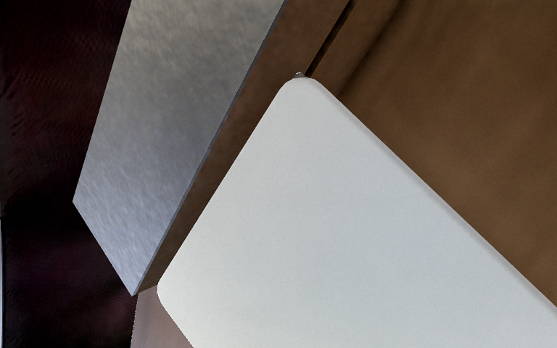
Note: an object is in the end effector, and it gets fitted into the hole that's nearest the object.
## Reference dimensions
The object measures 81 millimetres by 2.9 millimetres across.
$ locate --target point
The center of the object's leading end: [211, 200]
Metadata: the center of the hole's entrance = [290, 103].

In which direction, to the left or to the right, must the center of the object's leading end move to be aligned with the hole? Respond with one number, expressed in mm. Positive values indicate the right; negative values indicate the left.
+30.8
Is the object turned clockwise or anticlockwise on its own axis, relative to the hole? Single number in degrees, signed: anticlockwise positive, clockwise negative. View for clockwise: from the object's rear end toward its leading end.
-3
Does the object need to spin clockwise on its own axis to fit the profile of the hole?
No
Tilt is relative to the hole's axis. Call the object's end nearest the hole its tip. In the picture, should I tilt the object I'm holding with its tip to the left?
No
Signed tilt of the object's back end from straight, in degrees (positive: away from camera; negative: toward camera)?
+4°
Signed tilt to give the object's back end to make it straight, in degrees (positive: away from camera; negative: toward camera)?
-4°
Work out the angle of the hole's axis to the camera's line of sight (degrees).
64 degrees
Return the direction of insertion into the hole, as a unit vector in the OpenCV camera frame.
[-0.62, -0.71, 0.34]
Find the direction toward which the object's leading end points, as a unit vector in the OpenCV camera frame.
[-0.65, -0.70, 0.28]
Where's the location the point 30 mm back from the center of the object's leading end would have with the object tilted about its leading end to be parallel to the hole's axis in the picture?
[289, 300]
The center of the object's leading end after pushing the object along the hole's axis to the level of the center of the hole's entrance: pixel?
[192, 175]
